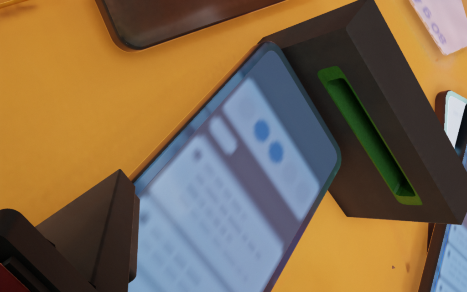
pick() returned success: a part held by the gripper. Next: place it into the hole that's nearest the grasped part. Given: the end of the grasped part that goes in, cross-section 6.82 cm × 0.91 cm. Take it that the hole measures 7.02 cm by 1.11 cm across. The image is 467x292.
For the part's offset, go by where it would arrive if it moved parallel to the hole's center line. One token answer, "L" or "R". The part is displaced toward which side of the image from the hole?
L
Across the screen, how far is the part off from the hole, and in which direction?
34.7 mm to the left
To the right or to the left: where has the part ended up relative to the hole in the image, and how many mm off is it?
To the left, 34.7 mm
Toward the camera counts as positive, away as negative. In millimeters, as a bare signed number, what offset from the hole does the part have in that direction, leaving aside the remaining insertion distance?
3.9
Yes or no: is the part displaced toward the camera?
Yes
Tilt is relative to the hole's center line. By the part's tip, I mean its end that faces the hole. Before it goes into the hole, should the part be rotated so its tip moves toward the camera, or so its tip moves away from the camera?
It should be rotated so its tip moves toward the camera.
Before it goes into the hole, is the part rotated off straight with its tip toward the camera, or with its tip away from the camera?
It's rotated with its tip away from the camera.
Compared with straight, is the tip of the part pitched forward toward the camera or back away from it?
The tip is pitched back away from the camera.
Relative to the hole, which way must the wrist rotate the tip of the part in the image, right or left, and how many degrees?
Right, 2 degrees
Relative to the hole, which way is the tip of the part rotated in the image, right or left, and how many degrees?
Left, 2 degrees
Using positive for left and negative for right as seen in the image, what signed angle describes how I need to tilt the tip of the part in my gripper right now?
-2°
